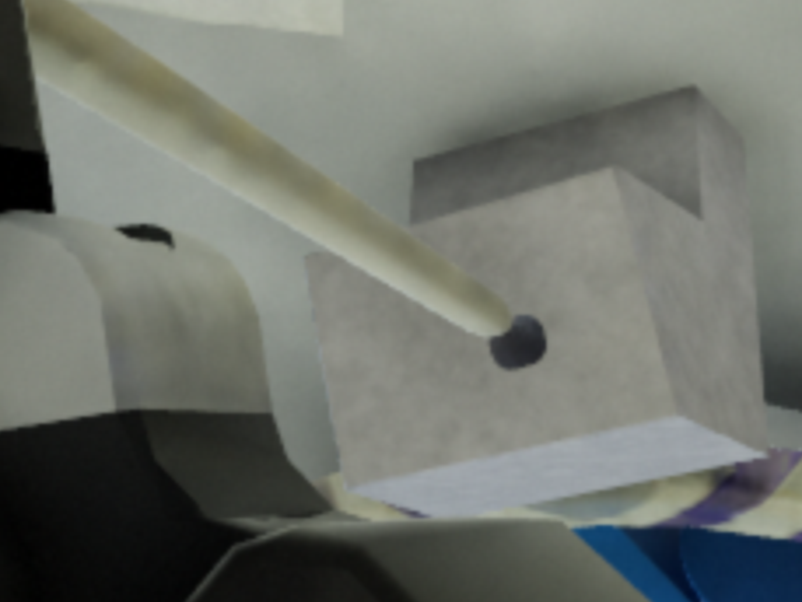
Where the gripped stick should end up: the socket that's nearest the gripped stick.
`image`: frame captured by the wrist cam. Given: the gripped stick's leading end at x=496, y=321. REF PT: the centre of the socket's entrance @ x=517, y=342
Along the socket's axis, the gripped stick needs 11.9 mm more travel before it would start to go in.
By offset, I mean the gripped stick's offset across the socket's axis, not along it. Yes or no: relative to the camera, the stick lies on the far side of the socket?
No
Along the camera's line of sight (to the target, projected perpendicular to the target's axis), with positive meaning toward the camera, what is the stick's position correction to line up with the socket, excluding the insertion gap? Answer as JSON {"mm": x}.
{"mm": -2.8}
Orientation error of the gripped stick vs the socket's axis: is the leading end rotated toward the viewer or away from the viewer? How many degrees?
1.1 degrees away
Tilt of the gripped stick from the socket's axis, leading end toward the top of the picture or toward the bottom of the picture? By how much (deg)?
3.3 degrees down
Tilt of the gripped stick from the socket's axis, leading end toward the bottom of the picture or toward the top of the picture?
down
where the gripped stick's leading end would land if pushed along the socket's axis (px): x=546, y=344
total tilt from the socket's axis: 3.5 degrees
